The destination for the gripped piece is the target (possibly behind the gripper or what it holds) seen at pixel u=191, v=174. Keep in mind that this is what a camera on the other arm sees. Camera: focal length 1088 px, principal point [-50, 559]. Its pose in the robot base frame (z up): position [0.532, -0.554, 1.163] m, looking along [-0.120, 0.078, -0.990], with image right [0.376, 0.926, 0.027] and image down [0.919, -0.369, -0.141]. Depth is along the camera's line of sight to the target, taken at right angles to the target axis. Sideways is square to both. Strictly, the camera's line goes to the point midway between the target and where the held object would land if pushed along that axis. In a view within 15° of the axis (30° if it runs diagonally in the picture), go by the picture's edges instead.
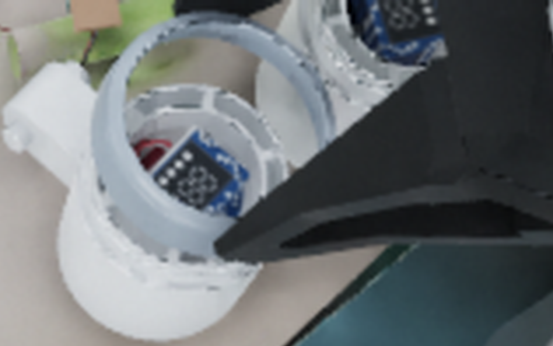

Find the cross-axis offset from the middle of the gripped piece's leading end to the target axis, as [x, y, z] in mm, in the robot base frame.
[0.1, -0.4, 0.0]
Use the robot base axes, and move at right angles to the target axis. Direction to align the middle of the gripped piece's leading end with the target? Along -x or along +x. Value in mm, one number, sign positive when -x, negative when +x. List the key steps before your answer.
Move right ≈ -0.2 mm, along [0.75, 0.66, 0.00]
Move to the far side ≈ -0.3 mm, along [-0.66, 0.75, 0.00]
x: -0.2 × 0.75 + -0.3 × -0.66 = 0.0 mm
=> 0.0
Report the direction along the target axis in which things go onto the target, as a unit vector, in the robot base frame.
[0.00, 0.00, -1.00]
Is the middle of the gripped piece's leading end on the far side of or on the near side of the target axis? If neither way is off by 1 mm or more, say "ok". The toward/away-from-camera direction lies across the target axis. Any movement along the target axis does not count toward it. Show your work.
Bottom at [208, 143], target at [191, 174]
Gap along the axis ≈ 15.3 mm
Pushed straight on, it lands at [193, 173]
Its miss has a component of 1.2 px to the far side
Scale that way ≈ 3.58 px/mm
Offset = 1.2 / 3.58 = 0.3 mm
=> ok
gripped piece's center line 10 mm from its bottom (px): [223, 121]
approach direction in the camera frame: [-0.03, 0.14, 0.99]
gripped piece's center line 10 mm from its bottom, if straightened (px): [219, 121]
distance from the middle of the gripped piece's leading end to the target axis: 0.4 mm
